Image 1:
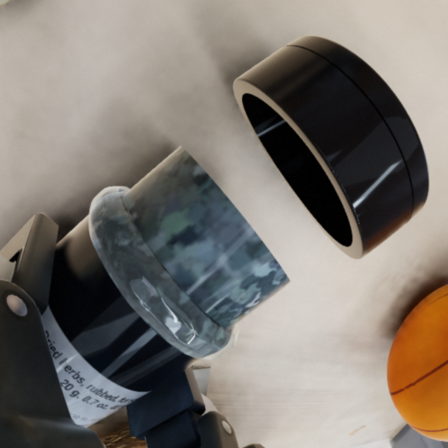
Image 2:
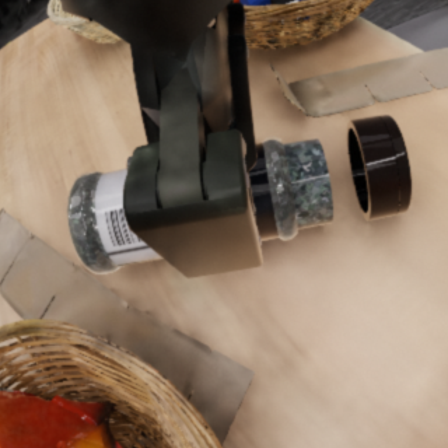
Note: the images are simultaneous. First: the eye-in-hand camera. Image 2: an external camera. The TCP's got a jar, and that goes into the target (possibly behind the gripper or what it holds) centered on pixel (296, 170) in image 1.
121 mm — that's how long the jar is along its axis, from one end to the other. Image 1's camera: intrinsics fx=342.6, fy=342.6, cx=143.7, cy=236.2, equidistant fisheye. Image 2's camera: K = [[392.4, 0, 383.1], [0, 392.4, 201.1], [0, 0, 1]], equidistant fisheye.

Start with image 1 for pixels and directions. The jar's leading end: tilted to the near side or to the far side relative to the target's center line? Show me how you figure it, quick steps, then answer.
If it were straight, the jar would be seen about 91° from end-on
It's seen about 88° from end-on
Its back end leans 91 - 88 = 3° to the near side, so its leading end points to the far side
Answer: Far side
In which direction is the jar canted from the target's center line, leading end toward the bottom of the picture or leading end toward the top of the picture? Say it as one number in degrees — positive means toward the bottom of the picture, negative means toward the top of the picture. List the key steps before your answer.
Leading end at (236, 213)
50 mm back along its center line: (87, 331)
If it were straight, that would be at (82, 317)
The difference has a component of 14.1 px toward the bottom of the picture
At about 3.62 px/mm, that's 14.1 / 3.62 = 3.9 mm
Its back end leans asin(3.9 / 50) = 4° that way, so its leading end points toward the top of the picture
Answer: -4
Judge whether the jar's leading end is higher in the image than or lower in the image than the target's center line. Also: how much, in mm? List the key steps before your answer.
Leading end at (236, 213), target at (296, 170)
Gap along the axis ≈ 17.5 mm
Pushed straight in, it lands at (295, 171)
Its miss has a component of 0.3 px toward the bottom of the picture
Scale that way ≈ 4.29 px/mm
Offset = 0.3 / 4.29 = 0.1 mm
Answer: Lower, 0.1 mm
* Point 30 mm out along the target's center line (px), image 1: (192, 243)
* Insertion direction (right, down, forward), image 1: [0.78, -0.56, -0.27]
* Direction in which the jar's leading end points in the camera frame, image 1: [0.75, -0.63, -0.22]
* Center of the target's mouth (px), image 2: (357, 170)
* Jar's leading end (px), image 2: (322, 181)
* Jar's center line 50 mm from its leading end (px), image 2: (220, 199)
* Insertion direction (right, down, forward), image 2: [0.96, -0.19, 0.20]
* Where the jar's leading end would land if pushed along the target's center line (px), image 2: (358, 174)
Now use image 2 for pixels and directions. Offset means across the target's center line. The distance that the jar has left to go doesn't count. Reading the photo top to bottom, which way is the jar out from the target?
Toward the bottom
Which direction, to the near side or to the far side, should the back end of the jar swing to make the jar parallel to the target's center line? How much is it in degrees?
Far side, 5°
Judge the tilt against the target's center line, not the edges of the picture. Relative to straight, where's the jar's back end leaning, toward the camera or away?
It's leaning toward the camera.
